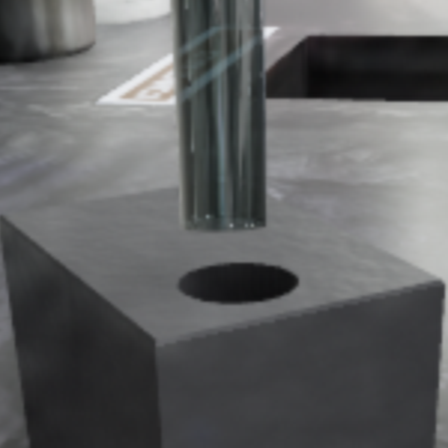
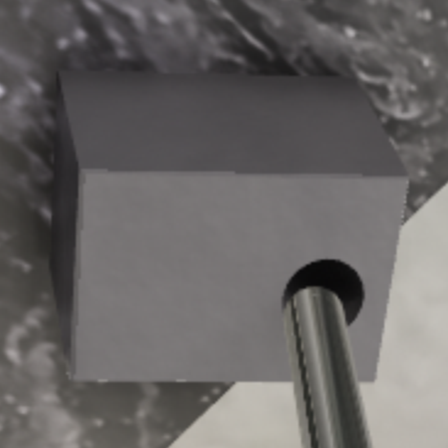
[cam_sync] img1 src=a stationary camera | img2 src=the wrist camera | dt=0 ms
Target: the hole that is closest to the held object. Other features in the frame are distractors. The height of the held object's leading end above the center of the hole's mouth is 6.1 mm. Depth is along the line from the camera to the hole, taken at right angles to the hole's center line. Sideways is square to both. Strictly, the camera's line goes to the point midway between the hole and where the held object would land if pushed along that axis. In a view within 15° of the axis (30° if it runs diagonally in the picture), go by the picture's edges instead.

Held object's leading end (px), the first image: (223, 224)
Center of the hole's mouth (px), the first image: (237, 282)
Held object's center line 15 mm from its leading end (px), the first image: (219, 86)
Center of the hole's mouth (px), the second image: (323, 299)
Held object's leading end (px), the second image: (313, 316)
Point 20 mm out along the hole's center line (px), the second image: (344, 351)
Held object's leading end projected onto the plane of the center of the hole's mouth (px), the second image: (307, 300)
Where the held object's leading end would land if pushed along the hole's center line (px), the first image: (225, 276)
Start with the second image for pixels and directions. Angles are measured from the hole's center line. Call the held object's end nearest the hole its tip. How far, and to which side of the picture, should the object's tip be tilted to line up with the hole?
4° to the left
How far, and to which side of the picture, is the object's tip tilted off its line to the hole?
4° to the right
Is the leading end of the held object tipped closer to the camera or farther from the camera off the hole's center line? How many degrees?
Farther, 6 deg
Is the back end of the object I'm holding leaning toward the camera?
Yes.
